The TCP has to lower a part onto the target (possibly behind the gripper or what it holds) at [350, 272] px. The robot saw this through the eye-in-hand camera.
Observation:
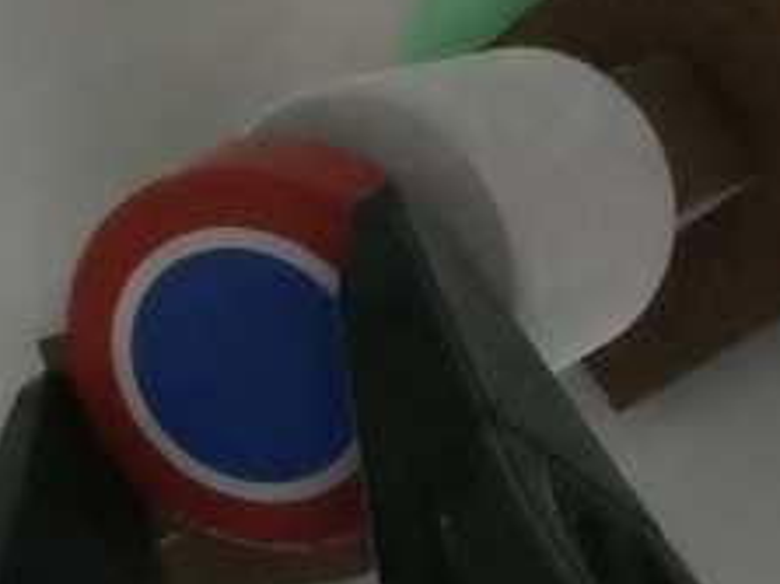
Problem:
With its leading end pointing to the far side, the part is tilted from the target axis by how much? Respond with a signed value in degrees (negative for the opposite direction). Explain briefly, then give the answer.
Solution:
Leading end at [292, 319]
10 mm back along its center line: [257, 356]
If it were straight, that would be at [236, 342]
The difference has a component of 11.7 px to the near side
At about 7.91 px/mm, that's 11.7 / 7.91 = 1.5 mm
Its rear end leans asin(1.5 / 10) = 9° that way, so its leading end points to the far side
Answer: 9
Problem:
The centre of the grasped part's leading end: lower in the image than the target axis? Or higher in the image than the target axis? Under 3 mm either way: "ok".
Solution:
ok
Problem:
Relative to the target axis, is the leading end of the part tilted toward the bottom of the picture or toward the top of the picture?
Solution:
Up
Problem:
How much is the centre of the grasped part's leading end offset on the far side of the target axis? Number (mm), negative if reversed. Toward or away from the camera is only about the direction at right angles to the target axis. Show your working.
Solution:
Leading end at [292, 319], target at [350, 272]
Gap along the axis ≈ 7.1 mm
Pushed straight on, it lands at [328, 304]
Its miss has a component of 32.6 px to the far side
Scale that way ≈ 7.74 px/mm
Offset = 32.6 / 7.74 = 4.2 mm
Answer: 4.2
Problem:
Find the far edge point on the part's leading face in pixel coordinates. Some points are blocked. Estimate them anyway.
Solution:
[144, 383]
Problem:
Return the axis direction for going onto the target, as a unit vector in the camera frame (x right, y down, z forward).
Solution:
[0.59, -0.22, 0.78]
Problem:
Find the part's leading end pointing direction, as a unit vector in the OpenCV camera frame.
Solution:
[0.38, -0.37, 0.85]
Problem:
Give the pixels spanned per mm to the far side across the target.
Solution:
7.9
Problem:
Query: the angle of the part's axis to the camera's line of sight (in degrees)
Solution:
30
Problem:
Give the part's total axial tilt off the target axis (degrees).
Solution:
15
